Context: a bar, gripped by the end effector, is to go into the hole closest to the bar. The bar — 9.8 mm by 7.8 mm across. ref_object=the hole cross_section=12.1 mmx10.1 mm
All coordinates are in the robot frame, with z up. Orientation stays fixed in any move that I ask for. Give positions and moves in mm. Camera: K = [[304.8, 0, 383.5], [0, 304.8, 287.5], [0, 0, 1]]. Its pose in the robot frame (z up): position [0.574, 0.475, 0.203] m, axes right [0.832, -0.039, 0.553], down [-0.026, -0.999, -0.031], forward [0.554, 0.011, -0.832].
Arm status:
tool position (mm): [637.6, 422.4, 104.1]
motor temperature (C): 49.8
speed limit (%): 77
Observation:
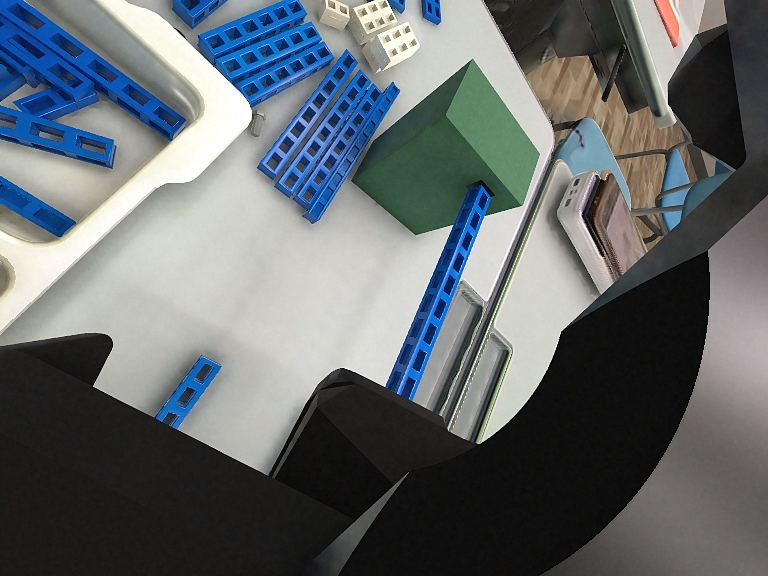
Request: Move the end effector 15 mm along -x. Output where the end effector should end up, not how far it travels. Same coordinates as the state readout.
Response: [622.6, 422.4, 104.1]

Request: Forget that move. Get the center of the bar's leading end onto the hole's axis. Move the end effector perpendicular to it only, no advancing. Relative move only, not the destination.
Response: [1.3, -0.8, -2.3]
